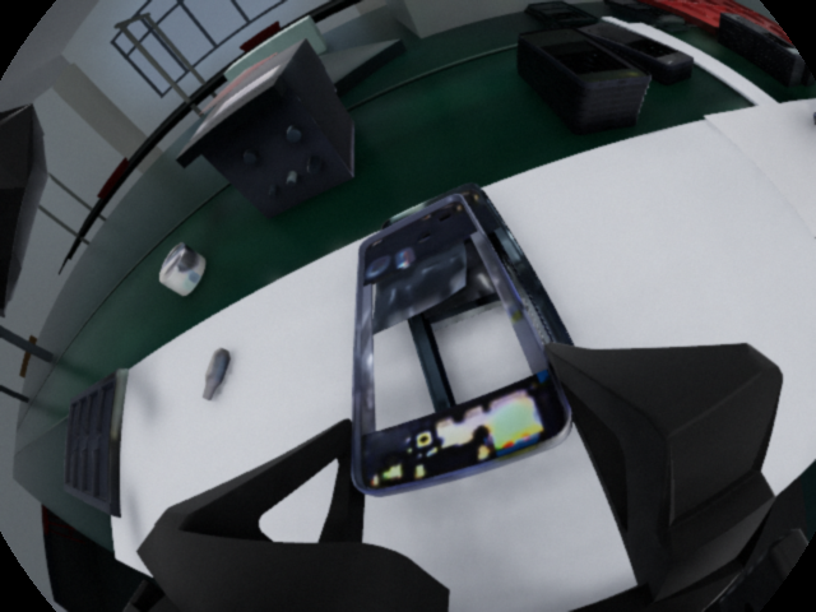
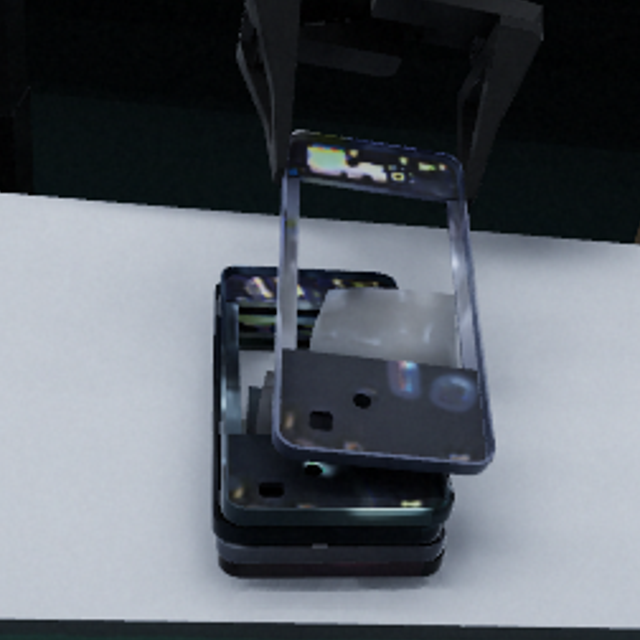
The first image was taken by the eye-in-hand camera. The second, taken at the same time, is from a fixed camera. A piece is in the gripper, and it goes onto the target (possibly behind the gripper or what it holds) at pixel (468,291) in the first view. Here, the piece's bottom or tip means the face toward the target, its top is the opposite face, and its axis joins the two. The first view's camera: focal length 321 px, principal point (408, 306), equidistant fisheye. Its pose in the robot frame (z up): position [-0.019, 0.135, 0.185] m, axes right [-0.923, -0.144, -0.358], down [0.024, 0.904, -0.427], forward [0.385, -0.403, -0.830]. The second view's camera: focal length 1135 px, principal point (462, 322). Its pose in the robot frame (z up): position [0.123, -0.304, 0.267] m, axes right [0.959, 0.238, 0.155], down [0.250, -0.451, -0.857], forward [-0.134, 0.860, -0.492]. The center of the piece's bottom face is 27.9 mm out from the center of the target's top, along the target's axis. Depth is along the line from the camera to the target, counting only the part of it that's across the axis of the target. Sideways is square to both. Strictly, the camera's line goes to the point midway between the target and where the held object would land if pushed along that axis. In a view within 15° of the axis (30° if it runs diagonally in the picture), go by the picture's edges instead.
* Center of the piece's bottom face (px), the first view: (430, 305)
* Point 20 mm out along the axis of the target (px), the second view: (328, 327)

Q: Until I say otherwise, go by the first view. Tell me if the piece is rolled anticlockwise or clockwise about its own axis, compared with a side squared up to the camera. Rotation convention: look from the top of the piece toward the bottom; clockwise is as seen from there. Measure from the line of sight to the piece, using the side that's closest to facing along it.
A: Clockwise
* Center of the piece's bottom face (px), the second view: (377, 292)

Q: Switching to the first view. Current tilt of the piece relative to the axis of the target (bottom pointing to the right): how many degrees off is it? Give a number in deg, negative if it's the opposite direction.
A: 2

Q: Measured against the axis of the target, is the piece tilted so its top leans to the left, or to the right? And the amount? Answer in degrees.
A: 2° left

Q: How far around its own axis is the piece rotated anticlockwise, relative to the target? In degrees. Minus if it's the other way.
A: -2

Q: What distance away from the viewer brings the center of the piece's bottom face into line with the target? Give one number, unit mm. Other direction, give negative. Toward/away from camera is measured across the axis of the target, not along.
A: 13

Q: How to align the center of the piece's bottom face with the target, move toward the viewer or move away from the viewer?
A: Away

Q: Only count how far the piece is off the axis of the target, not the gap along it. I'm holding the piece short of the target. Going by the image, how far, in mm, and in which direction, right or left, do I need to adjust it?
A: 21 mm, right

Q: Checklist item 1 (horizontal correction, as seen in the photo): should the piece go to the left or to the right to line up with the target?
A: Right
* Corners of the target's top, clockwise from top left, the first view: (378, 224), (475, 179), (599, 399), (449, 460)
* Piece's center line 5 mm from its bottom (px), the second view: (379, 283)
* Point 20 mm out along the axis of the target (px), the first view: (460, 273)
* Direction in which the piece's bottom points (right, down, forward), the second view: [-0.26, 0.66, 0.71]
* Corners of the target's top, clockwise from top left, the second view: (219, 264), (395, 273), (460, 512), (220, 512)
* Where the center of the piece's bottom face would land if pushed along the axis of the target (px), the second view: (369, 353)
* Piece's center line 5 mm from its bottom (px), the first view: (425, 298)
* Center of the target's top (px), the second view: (323, 371)

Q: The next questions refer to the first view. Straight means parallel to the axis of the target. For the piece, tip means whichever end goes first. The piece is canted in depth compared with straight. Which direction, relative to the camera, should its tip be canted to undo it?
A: Away from the camera
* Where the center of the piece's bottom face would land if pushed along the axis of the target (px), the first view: (445, 327)
